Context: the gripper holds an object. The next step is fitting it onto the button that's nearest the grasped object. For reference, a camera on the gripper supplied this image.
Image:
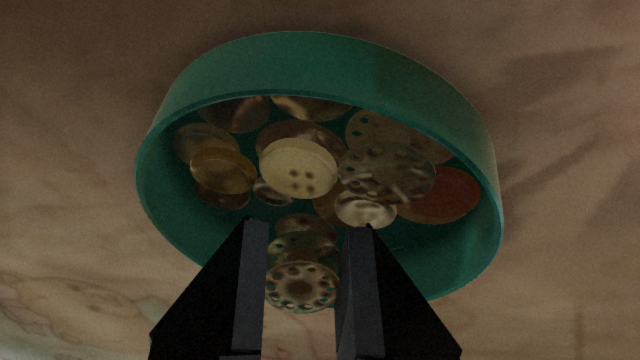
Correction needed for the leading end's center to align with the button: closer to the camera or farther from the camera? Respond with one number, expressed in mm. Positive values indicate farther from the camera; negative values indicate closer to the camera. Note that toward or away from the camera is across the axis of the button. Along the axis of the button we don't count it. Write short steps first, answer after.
Leading end at (302, 257), button at (305, 236)
Gap along the axis ≈ 7.9 mm
Pushed straight on, it lands at (307, 233)
Its miss has a component of 3.7 px closer to the camera
Scale that way ≈ 1.95 px/mm
Offset = 3.7 / 1.95 = 1.9 mm
So: 1.9
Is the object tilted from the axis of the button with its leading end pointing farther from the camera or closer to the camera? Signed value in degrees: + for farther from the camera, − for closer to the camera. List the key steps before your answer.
If it were straight, the object would be seen about 59° from end-on
It's seen about 47° from end-on
Its tail end leans 59 - 47 = 12° closer to the camera, so its leading end points farther from the camera
So: 12
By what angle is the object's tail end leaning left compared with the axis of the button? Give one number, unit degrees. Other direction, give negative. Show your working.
Leading end at (302, 257)
10 mm back along its center line: (302, 285)
If it were straight, that would be at (295, 289)
The difference has a component of 5.6 px right
At about 3.84 px/mm, that's 5.6 / 3.84 = 1.5 mm
Its tail end leans asin(1.5 / 10) = 9° that way, so its leading end points left
So: -9
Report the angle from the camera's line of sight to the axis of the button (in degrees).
57 degrees
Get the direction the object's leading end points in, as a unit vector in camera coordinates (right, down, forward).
[-0.02, -0.64, 0.77]
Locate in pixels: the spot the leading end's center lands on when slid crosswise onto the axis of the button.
(300, 260)
